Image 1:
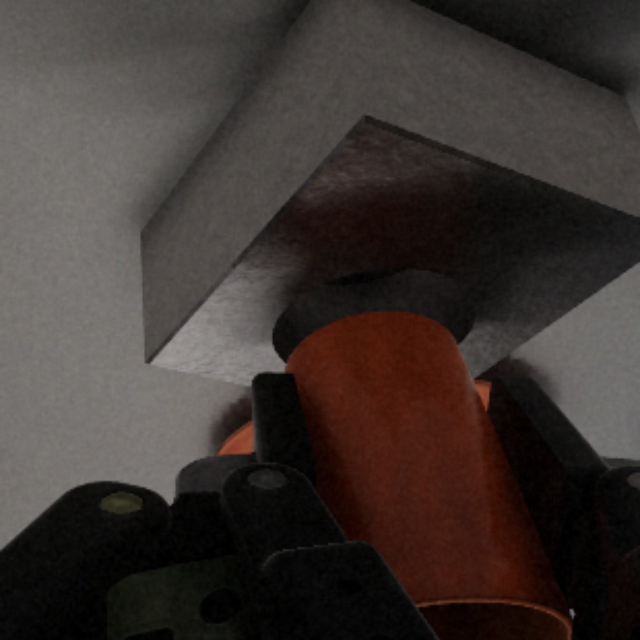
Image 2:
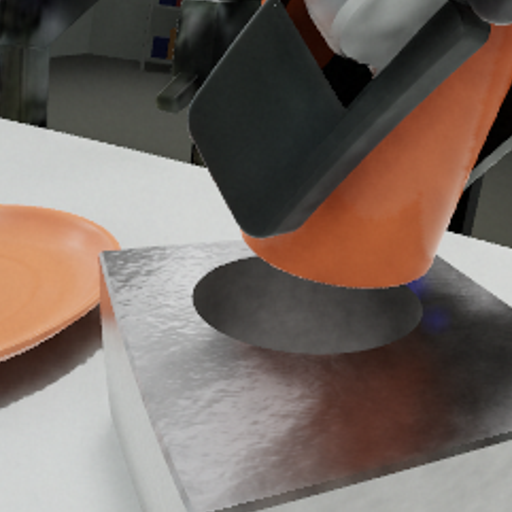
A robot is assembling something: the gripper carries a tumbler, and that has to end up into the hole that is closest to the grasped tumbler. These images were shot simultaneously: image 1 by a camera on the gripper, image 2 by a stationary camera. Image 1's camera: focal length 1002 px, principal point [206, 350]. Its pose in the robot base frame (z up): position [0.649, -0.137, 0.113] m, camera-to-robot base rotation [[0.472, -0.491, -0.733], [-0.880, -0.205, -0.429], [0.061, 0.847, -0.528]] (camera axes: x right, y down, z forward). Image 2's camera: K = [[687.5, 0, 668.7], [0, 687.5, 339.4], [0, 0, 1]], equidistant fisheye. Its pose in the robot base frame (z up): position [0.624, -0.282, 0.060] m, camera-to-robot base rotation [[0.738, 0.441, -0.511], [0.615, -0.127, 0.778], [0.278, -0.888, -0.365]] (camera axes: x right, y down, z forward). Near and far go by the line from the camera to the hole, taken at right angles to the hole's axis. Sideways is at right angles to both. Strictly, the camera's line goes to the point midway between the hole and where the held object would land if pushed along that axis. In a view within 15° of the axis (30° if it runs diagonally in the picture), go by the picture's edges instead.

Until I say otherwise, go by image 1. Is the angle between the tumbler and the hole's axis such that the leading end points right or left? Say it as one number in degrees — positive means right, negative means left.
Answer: -1.5
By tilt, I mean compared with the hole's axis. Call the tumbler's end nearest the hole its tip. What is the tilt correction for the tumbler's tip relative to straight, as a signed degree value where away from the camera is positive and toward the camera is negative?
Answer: -5.7°
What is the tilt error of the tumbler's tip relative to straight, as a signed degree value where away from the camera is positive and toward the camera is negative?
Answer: +5.7°
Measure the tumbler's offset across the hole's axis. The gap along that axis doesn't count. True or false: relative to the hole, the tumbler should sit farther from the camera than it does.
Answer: True
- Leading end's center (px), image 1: [370, 364]
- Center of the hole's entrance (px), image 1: [373, 329]
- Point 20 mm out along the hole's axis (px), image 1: [390, 427]
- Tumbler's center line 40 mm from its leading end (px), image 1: [413, 576]
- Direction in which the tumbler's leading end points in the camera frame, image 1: [-0.06, -0.79, 0.61]
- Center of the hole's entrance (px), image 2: [307, 296]
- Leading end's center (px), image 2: [336, 242]
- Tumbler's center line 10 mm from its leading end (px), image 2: [350, 180]
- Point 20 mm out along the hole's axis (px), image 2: [322, 169]
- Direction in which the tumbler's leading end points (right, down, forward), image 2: [-0.37, 0.85, 0.37]
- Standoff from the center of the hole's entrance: 9.0 mm
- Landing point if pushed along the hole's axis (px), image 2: [330, 297]
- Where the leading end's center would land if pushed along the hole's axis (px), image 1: [362, 321]
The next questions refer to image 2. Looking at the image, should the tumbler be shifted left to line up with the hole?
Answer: Yes
